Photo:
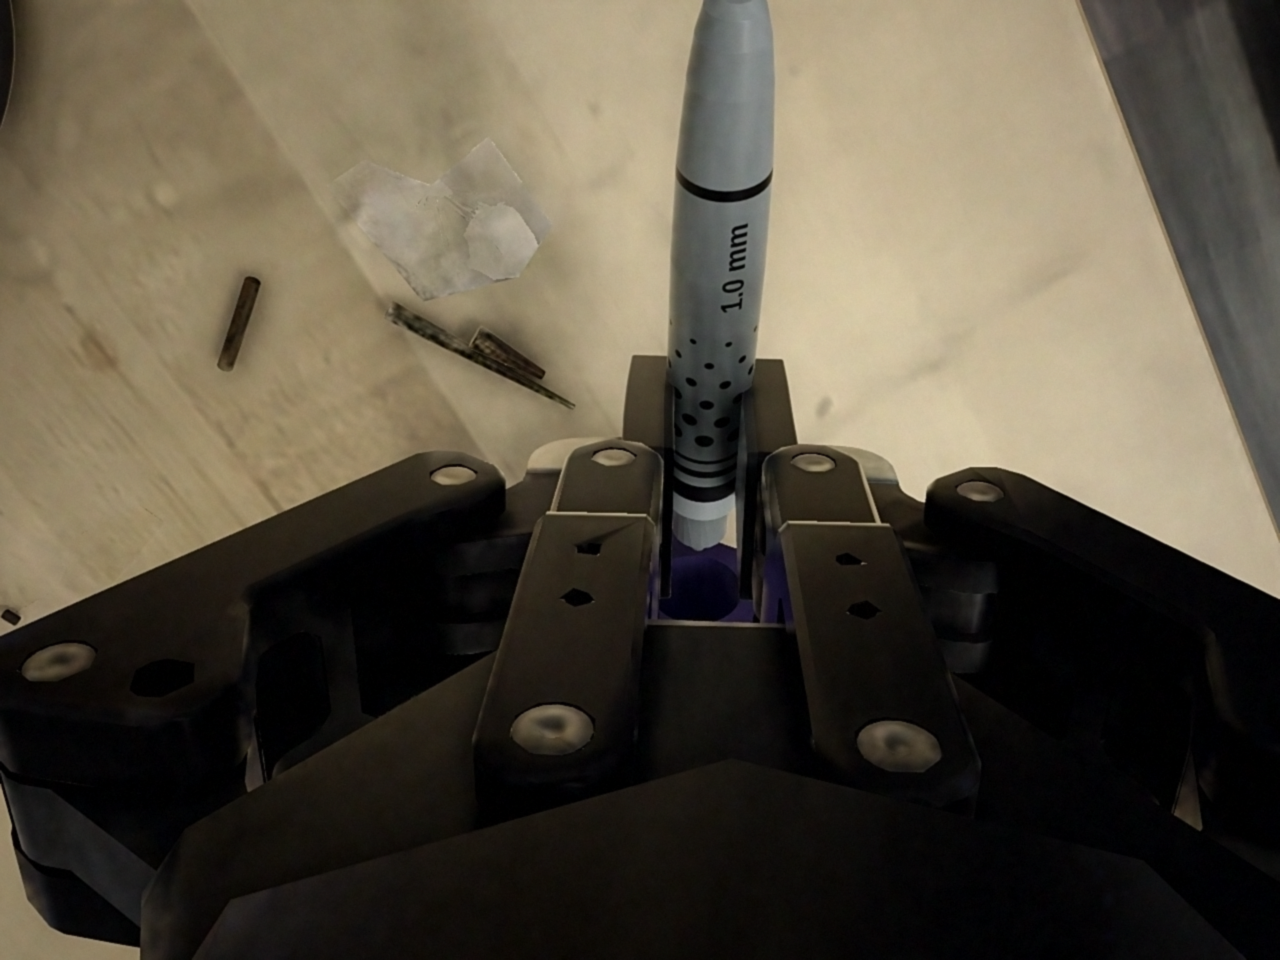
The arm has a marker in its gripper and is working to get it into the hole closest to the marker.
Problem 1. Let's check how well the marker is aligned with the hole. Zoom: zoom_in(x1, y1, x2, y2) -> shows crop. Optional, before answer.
zoom_in(490, 270, 870, 650)
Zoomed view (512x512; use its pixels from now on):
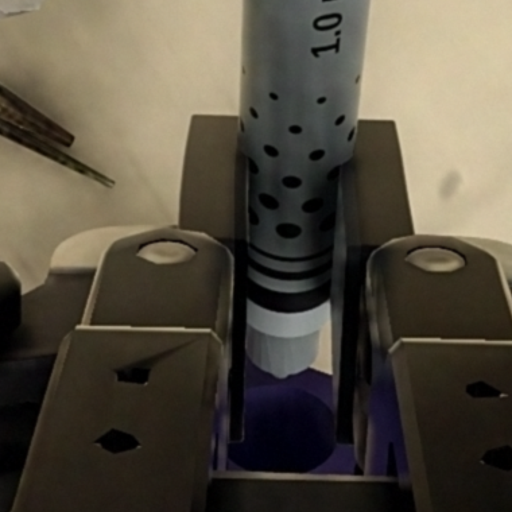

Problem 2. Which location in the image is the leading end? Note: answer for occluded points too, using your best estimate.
[280, 373]

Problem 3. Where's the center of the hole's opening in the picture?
[276, 429]

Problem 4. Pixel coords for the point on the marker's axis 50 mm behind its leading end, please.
[298, 102]

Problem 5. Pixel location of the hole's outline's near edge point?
[273, 476]

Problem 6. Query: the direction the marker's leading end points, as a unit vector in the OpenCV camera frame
[0.00, 0.61, 0.79]

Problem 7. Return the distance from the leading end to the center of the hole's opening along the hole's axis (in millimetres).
2.3 mm

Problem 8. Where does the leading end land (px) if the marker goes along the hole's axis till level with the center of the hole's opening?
[279, 385]

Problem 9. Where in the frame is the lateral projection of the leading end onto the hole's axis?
[277, 417]

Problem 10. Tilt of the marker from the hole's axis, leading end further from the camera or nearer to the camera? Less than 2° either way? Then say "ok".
Further

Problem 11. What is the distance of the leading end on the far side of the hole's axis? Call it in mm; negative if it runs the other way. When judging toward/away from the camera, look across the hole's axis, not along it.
7.7
